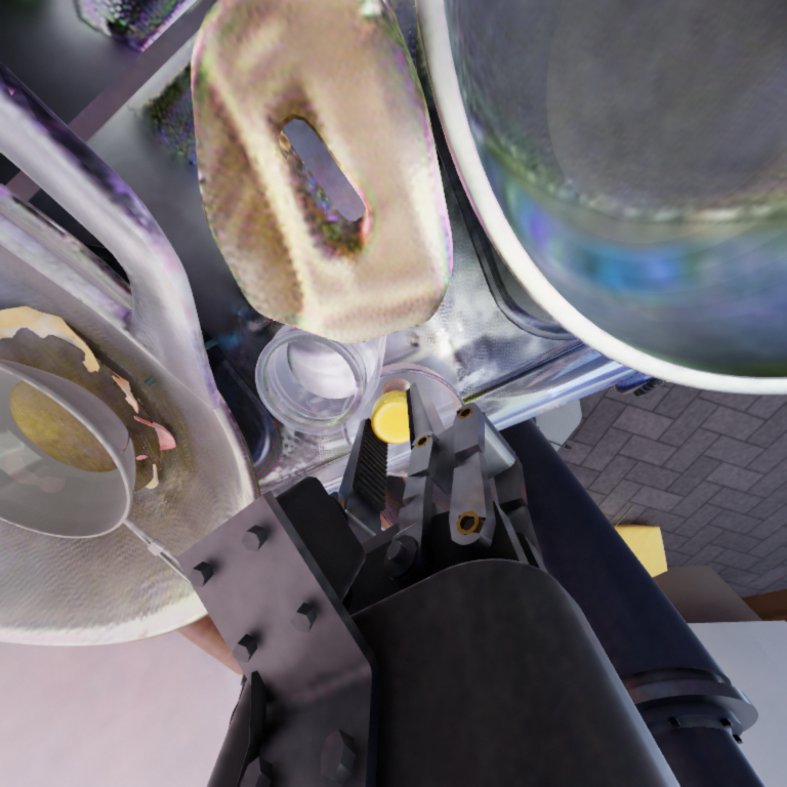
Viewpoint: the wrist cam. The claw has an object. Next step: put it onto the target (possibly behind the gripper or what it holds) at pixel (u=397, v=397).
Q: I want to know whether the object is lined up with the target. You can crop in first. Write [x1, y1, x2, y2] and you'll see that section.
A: [330, 340, 440, 450]
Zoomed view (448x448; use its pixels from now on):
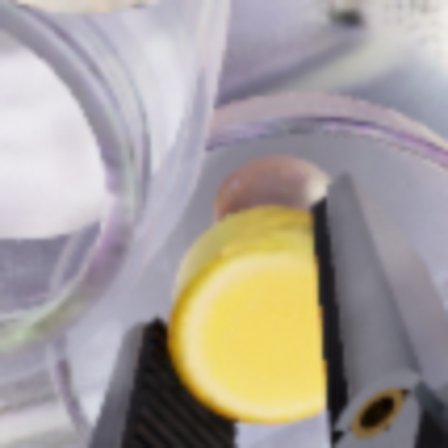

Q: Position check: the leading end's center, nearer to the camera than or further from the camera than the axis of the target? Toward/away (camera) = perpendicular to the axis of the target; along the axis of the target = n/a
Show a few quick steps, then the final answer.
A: Leading end at x=270, y=294, target at x=276, y=235
Gap along the axis ≈ 29.1 mm
Pushed straight on, it lands at x=276, y=216
Its miss has a component of 18.5 px nearer to the camera
Scale that way ≈ 4.86 px/mm
Offset = 18.5 / 4.86 = 3.8 mm
=> nearer

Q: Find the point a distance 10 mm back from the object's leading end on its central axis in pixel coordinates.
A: x=272, y=326

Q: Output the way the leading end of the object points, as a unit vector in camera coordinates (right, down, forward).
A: [-0.03, -0.42, 0.91]

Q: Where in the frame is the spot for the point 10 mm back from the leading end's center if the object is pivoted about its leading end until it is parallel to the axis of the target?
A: x=267, y=327
